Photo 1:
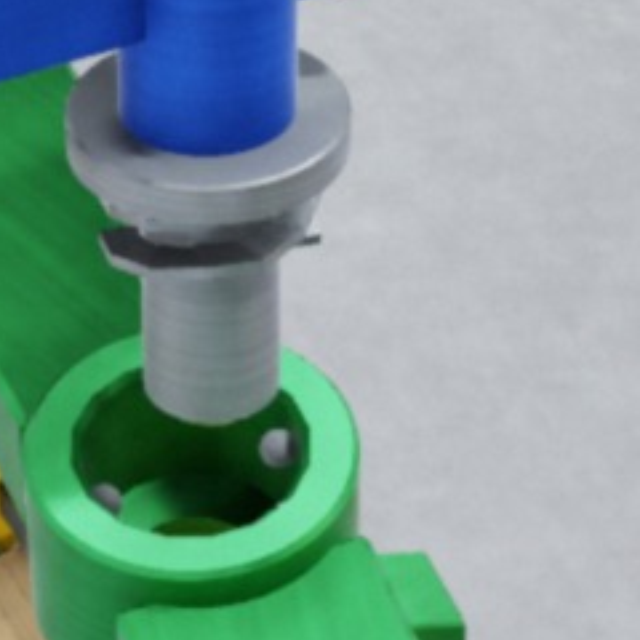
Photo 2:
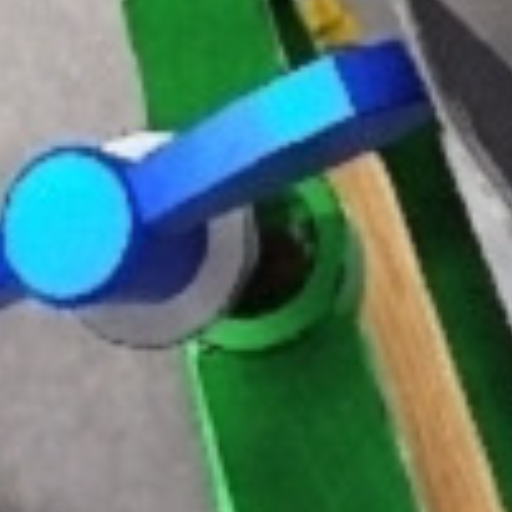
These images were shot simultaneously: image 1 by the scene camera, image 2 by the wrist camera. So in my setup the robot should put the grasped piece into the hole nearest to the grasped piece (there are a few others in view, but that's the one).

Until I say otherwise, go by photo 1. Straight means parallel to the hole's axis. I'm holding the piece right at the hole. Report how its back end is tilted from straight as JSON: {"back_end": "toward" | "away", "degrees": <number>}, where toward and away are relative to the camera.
{"back_end": "away", "degrees": 11}
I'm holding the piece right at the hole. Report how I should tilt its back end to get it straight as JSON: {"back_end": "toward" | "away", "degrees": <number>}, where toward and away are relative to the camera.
{"back_end": "toward", "degrees": 11}
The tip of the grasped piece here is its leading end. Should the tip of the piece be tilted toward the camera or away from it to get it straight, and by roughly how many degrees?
Away from the camera, 11°
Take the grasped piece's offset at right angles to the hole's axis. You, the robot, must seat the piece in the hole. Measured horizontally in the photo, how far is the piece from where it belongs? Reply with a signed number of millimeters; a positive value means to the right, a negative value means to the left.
+2.0 mm
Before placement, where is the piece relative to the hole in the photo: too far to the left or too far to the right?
It's too far to the right.
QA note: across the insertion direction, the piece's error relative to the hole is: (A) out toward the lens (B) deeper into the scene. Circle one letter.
B
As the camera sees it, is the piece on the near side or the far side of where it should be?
the far side
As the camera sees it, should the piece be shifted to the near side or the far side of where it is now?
the near side
